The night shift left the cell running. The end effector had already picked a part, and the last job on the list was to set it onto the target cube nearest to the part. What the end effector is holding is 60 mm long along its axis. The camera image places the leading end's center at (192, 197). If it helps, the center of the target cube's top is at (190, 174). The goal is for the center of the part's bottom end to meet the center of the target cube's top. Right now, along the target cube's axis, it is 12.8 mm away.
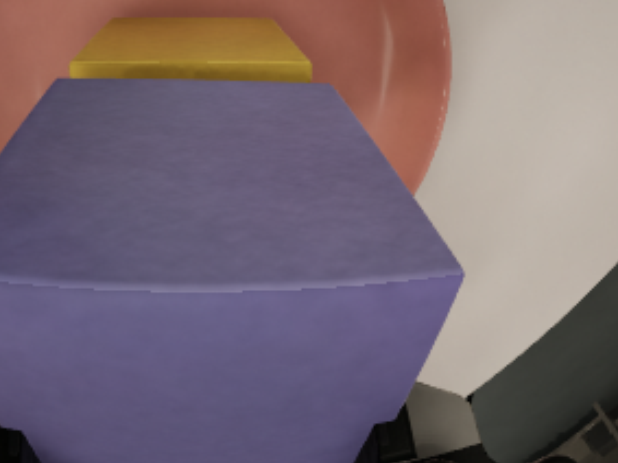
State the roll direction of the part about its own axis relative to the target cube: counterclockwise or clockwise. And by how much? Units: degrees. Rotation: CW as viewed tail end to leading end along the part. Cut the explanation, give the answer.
1° clockwise
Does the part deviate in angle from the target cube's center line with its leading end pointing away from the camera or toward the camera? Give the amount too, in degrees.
2° toward
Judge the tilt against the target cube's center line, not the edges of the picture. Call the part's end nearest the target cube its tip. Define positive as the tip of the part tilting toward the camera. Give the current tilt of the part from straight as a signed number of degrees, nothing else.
2
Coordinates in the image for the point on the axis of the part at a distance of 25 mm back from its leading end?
(192, 270)
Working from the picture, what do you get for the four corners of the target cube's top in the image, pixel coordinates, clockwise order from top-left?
(66, 61), (314, 61), (294, 261), (91, 264)
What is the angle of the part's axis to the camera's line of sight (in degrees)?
34
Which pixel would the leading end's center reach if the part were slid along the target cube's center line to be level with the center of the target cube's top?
(192, 171)
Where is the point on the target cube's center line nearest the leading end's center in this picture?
(190, 200)
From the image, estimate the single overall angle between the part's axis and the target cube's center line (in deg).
2
